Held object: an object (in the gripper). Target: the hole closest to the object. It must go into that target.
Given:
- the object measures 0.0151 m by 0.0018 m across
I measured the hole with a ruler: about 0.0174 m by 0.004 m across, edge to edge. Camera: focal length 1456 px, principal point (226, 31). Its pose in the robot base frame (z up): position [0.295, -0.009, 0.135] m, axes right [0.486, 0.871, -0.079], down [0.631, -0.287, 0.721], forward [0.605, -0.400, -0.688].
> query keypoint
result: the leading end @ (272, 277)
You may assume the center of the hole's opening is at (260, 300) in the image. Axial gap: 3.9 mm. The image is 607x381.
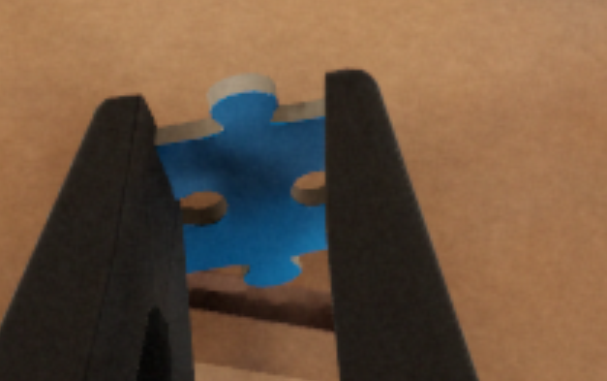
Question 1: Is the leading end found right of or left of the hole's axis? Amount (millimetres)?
0.3 mm right
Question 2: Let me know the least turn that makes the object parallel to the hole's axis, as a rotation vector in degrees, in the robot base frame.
[-4, -5, -16]
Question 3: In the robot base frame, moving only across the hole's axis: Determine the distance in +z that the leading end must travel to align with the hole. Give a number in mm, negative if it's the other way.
0.0
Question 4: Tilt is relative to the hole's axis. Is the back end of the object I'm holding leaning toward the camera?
Yes.
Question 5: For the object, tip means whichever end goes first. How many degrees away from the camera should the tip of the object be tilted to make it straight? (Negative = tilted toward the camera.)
-10°
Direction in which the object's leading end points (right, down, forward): [0.10, 0.61, 0.79]
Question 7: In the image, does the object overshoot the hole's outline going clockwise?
No.
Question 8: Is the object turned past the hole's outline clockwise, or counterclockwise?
counterclockwise
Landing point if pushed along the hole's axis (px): (263, 300)
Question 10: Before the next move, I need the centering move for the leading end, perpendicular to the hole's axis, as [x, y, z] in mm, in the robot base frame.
[-0.2, -0.3, 0.0]
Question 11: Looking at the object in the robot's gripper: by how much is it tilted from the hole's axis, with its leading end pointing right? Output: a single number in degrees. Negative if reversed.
14
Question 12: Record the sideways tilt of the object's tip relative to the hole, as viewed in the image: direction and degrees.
Right, 14°
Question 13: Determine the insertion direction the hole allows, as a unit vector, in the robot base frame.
[0.77, -0.64, 0.00]
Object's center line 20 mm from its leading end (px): (252, 157)
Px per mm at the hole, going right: 10.9
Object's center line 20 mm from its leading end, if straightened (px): (324, 140)
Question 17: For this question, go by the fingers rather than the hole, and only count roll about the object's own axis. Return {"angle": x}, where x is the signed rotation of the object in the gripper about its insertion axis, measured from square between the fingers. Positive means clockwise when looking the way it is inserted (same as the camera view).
{"angle": -7}
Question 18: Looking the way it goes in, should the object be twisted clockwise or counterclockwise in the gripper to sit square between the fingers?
It should be twisted clockwise in the gripper.
